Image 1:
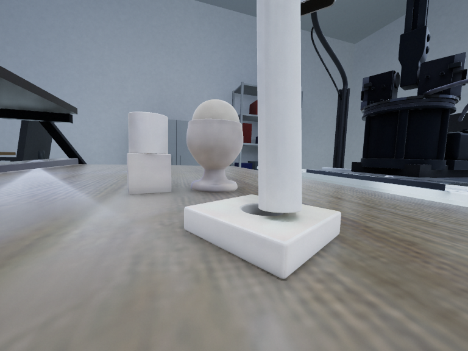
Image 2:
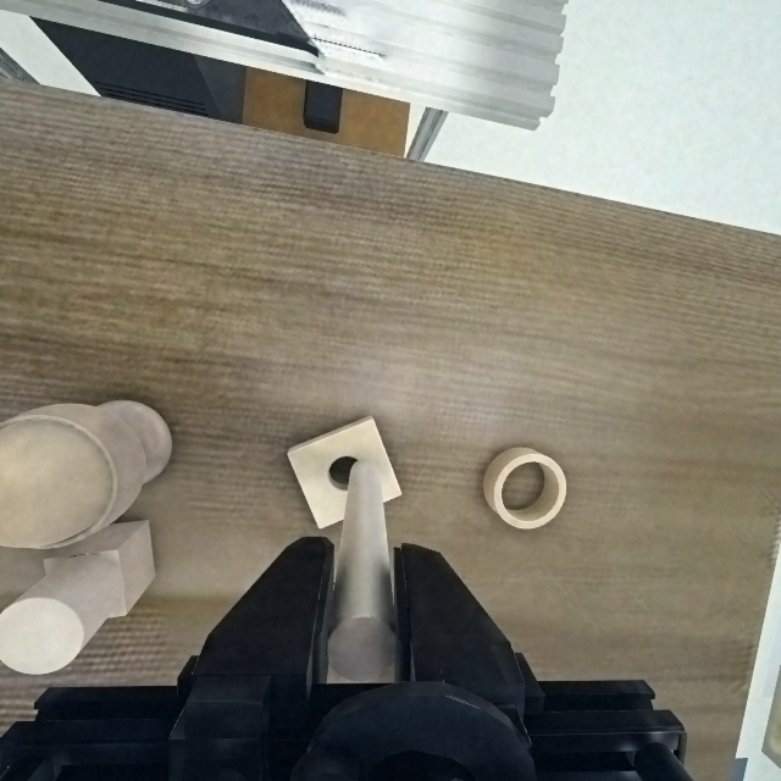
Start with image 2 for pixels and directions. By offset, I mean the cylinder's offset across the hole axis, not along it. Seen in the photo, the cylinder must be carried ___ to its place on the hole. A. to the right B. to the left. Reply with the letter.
B
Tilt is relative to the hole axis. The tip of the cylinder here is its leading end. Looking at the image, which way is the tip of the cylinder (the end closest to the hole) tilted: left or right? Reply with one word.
right
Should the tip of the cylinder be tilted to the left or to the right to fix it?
The tip should be tilted to the left.
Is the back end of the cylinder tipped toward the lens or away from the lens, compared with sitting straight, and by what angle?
Toward the lens, 1.6°
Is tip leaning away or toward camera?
away
